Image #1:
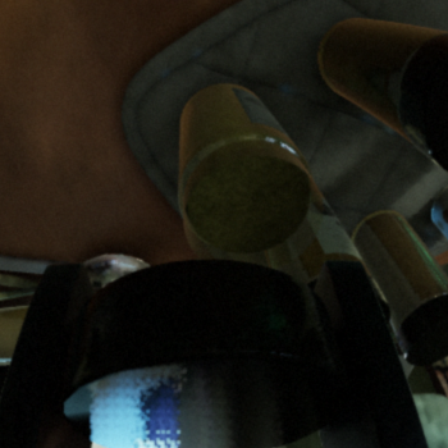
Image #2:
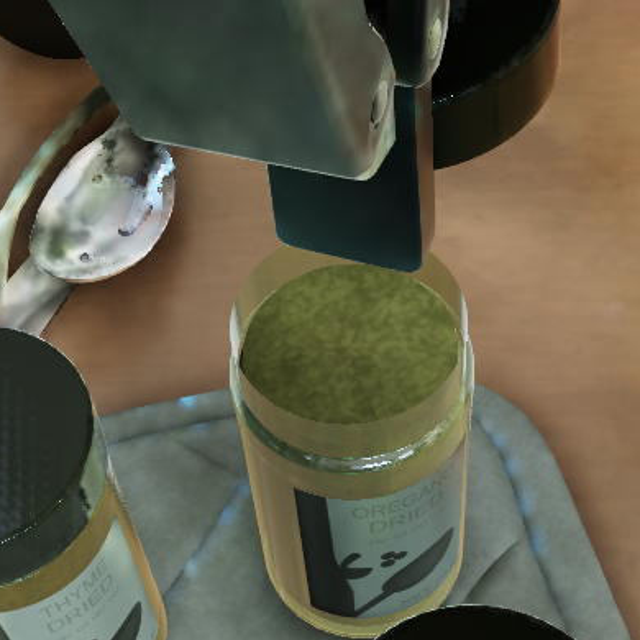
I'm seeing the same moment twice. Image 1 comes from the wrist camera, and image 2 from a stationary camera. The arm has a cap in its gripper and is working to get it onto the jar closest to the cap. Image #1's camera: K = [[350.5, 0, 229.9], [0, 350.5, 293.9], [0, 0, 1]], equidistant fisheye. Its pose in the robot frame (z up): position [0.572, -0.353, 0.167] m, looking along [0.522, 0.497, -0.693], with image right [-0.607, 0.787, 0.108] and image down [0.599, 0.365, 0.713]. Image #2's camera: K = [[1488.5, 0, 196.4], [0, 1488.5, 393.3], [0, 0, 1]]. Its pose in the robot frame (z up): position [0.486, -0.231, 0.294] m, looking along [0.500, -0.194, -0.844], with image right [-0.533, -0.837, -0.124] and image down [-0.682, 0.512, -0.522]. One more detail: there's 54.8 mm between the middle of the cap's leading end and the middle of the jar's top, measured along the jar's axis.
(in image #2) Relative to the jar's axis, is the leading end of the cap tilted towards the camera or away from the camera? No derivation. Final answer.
towards
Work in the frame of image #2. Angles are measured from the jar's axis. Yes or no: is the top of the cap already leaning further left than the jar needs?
yes
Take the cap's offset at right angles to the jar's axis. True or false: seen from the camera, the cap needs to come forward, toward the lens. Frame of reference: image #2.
True
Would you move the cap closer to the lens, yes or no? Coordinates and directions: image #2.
Yes
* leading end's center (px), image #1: (202, 351)
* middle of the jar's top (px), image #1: (250, 205)
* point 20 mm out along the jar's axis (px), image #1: (262, 245)
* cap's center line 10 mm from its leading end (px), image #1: (206, 405)
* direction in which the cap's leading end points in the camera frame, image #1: [-0.10, -0.76, 0.64]
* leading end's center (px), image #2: (406, 61)
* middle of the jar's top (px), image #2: (349, 350)
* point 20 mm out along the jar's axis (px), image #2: (344, 283)
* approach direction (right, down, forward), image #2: [0.12, 0.52, 0.84]
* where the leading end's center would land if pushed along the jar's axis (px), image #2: (408, 281)
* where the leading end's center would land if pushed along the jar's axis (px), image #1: (193, 191)
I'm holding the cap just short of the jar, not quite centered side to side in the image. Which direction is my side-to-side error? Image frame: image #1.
Leftward.
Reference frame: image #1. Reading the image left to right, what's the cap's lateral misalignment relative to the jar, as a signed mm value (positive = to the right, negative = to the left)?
-15.7 mm
